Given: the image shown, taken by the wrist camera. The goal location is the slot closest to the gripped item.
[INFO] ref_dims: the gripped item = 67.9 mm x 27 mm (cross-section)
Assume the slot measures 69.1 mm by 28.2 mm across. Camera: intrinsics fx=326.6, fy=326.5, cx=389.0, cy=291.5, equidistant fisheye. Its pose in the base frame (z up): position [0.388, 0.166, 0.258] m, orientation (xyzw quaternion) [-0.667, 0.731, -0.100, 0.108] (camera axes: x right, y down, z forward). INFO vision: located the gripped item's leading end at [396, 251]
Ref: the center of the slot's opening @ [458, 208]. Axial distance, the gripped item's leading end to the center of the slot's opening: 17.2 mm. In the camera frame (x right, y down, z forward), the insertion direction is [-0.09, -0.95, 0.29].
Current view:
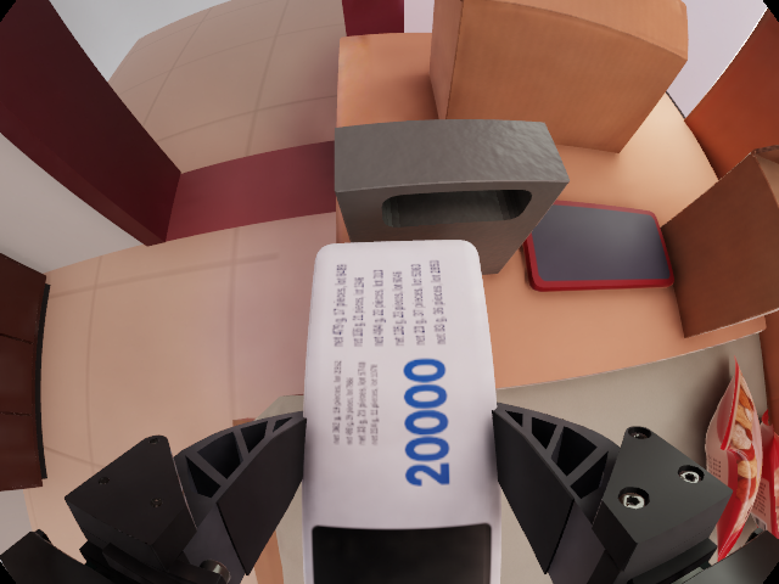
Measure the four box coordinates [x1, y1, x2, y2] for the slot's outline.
[381, 189, 532, 227]
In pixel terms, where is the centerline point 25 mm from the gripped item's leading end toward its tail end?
[397, 304]
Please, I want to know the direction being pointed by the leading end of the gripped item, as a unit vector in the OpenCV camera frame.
[-0.01, -0.90, 0.43]
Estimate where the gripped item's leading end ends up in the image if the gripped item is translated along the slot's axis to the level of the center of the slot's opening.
[392, 217]
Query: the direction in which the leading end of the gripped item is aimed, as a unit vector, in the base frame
[0.99, -0.07, -0.15]
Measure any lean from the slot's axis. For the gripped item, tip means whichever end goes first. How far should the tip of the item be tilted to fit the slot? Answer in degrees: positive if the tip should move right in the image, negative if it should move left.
-2.8°
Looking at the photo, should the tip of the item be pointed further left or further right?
It should be pointed further left.
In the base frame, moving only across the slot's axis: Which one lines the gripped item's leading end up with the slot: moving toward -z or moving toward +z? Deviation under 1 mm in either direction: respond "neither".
+z
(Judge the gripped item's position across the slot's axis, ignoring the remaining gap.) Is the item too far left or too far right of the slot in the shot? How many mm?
Left, 30 mm
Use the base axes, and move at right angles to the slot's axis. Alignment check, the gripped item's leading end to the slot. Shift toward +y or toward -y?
-y
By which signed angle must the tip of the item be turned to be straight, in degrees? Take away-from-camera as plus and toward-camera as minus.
-9.1°
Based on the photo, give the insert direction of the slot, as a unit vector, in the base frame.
[1.00, 0.00, 0.00]
